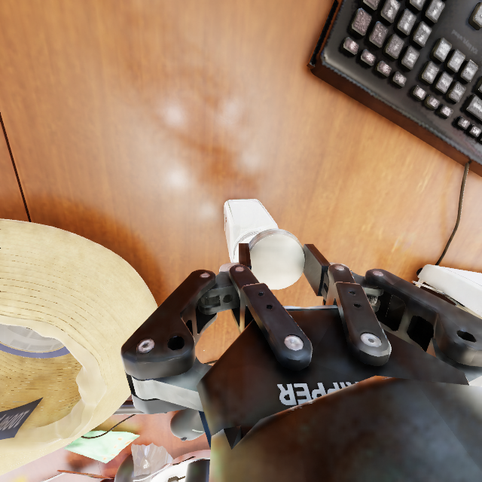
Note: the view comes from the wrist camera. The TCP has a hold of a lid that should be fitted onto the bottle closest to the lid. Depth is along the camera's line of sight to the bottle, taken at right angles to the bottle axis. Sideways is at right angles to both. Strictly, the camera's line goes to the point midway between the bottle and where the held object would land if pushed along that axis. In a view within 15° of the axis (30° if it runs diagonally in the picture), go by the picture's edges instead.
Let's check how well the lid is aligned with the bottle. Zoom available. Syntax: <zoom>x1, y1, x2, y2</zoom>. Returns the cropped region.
<zoom>200, 180, 330, 310</zoom>
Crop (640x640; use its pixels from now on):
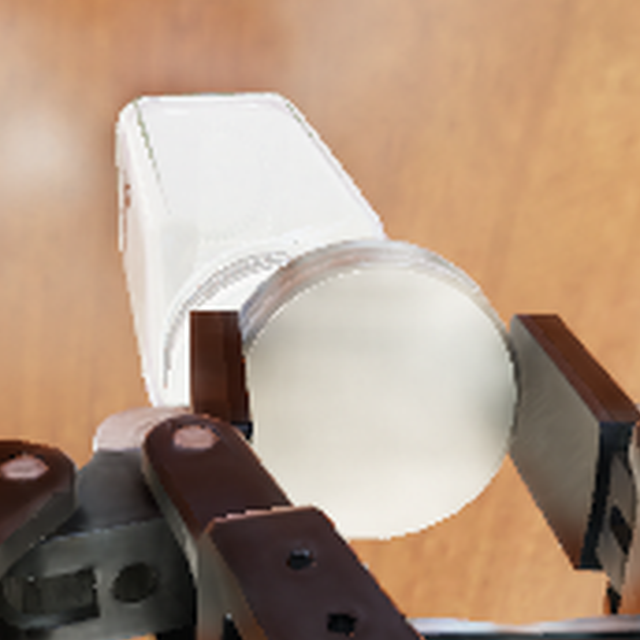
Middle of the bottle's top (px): (295, 390)
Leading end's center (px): (361, 379)
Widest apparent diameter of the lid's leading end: 293 px
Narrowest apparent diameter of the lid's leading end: 271 px
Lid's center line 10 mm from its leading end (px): (374, 401)
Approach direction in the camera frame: [-0.13, -0.42, 0.90]
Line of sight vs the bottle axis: 32.2 degrees
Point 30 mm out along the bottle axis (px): (341, 499)
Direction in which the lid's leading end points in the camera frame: [-0.04, -0.25, 0.97]
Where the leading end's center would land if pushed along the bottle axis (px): (352, 362)
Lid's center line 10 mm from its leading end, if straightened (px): (379, 412)
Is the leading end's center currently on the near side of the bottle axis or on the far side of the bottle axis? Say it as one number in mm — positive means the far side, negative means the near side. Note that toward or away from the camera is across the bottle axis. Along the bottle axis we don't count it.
0
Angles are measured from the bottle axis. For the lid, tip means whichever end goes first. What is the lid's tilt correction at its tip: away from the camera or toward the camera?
The tip needs 12.1° toward the camera.
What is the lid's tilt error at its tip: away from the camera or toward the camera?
The tip is off by 12.1° away from the camera.
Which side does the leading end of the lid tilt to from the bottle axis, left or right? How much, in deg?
0.0 degrees
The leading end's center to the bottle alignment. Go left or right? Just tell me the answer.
Left
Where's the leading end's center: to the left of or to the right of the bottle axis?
Right
